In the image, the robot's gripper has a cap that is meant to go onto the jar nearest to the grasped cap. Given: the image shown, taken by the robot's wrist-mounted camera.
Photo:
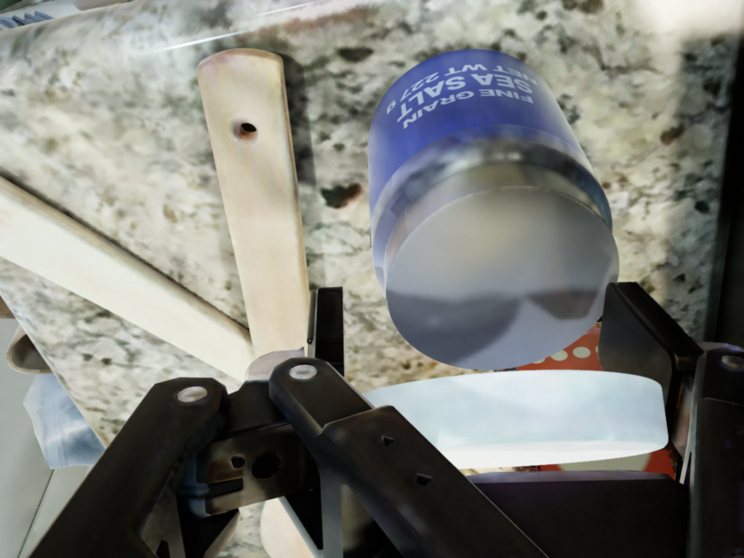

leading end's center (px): x=493, y=401
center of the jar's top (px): x=502, y=288
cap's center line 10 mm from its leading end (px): x=497, y=450
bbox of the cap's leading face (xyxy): [337, 368, 661, 422]
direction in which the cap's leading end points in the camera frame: [-0.03, -0.94, 0.33]
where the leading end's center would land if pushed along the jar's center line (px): x=469, y=295
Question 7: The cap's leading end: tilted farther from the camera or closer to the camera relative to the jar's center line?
closer
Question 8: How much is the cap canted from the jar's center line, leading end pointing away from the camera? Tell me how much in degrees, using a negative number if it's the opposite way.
-32
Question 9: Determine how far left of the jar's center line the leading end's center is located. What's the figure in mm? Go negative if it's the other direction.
8.3
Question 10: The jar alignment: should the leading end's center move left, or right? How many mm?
right, 8.3 mm
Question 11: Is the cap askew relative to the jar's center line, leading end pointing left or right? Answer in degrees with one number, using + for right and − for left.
9
